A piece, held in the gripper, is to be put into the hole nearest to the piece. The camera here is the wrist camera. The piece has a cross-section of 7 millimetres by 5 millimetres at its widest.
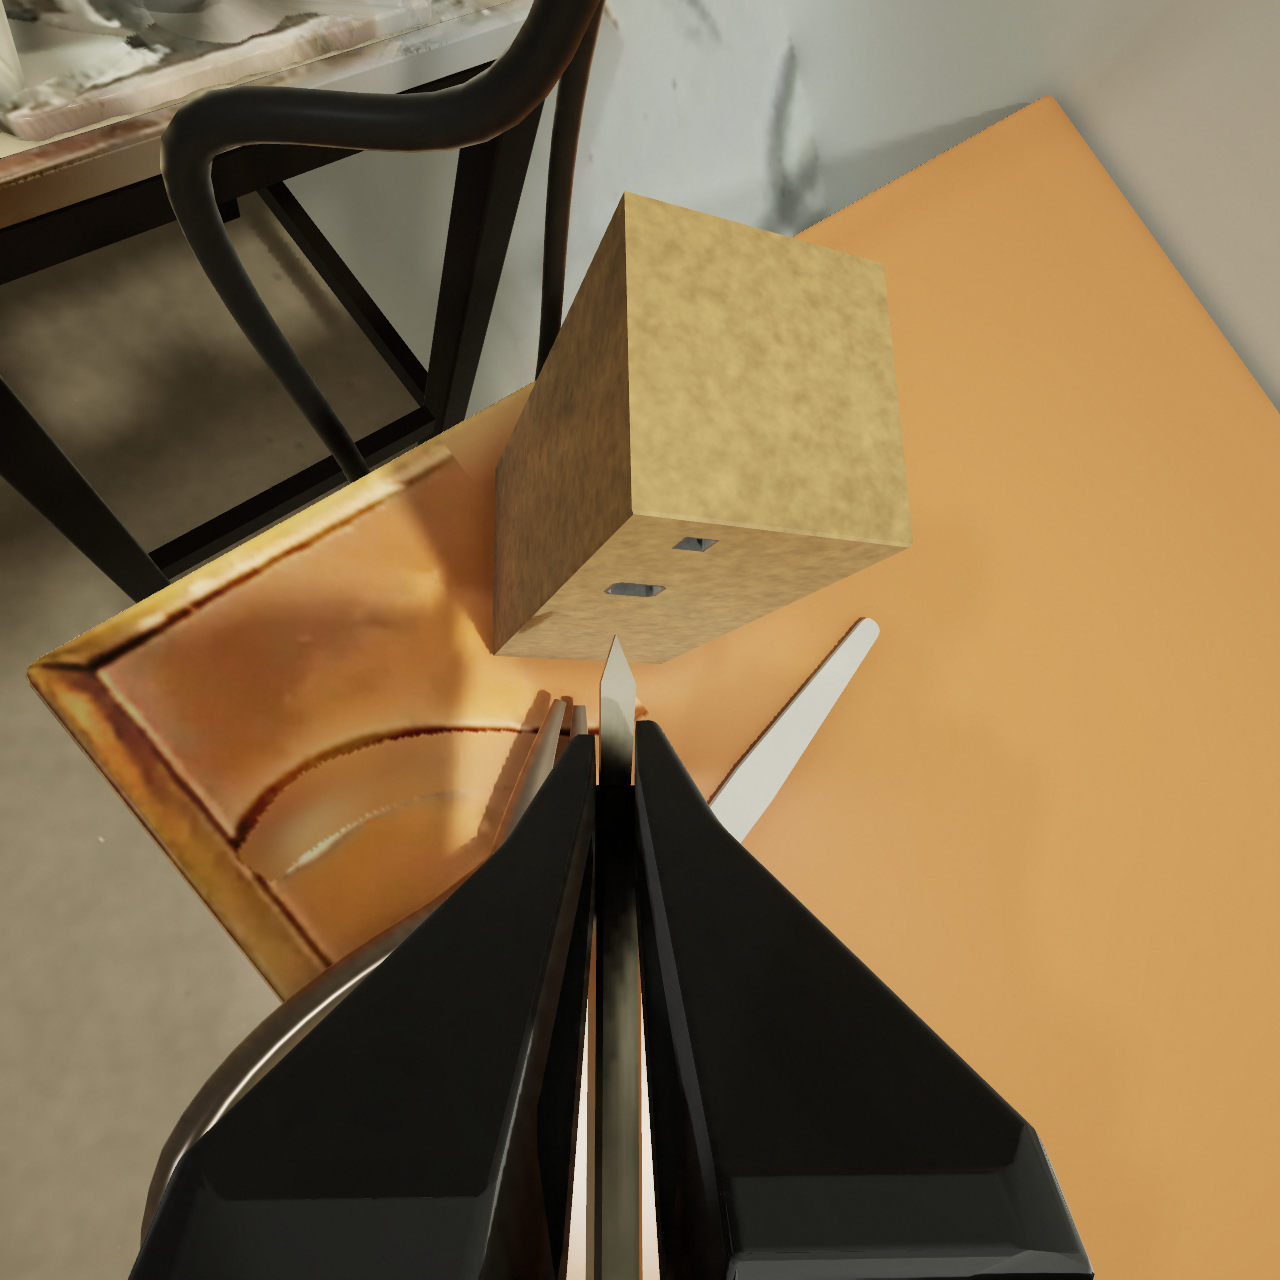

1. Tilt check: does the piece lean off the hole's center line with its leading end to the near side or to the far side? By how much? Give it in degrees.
0°
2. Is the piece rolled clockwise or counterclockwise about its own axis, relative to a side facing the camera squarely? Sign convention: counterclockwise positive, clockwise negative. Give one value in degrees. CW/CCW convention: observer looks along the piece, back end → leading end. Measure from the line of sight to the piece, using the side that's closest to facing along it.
-21
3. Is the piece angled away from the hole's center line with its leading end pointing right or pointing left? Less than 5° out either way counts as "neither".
neither
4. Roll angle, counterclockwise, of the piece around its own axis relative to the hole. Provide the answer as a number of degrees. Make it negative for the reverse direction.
-2
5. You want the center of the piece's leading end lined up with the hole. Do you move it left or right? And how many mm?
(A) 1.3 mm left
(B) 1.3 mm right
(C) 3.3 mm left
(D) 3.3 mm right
D
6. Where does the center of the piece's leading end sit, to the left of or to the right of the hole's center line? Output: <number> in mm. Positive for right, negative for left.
-3.3
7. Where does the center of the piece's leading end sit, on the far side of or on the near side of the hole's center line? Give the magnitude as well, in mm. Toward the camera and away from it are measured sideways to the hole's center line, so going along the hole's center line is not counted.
2.2 mm to the near side
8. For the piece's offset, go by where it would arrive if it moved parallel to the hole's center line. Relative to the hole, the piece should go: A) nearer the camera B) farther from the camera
B
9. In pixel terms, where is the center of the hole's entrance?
[634, 590]
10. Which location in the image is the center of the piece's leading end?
[615, 634]
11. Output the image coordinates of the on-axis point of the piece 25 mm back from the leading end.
[615, 792]
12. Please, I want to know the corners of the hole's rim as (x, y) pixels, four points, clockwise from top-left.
[605, 592], [618, 582], [664, 586], [650, 596]
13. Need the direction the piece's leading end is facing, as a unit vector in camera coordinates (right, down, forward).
[0.00, -0.97, 0.22]
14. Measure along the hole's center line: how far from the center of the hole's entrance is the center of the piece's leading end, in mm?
8.1 mm
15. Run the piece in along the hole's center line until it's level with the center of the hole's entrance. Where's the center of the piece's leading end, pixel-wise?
[614, 586]
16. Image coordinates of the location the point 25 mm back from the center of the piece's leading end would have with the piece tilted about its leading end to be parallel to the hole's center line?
[618, 792]
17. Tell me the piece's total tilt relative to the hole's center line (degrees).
1
